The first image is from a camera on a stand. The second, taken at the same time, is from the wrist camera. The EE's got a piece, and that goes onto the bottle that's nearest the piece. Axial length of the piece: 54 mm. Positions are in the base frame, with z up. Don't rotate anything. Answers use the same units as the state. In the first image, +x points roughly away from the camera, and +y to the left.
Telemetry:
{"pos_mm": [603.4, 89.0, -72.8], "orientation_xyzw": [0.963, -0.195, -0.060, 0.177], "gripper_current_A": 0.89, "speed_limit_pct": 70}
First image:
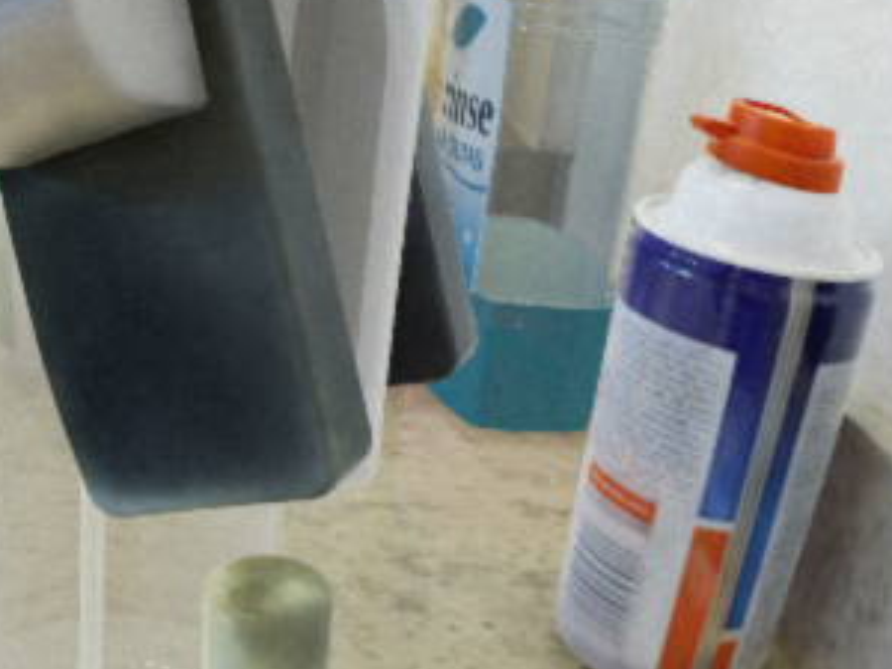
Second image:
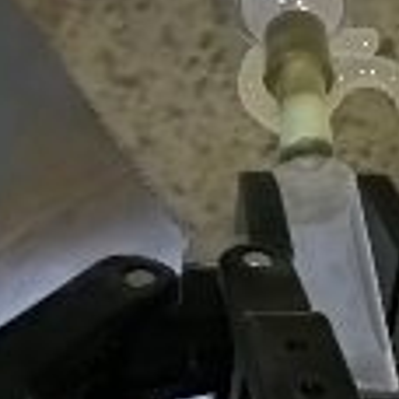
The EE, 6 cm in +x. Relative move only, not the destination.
[60.0, 0.0, 0.0]

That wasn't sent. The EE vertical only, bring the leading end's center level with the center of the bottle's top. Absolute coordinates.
[603.4, 89.0, -86.1]
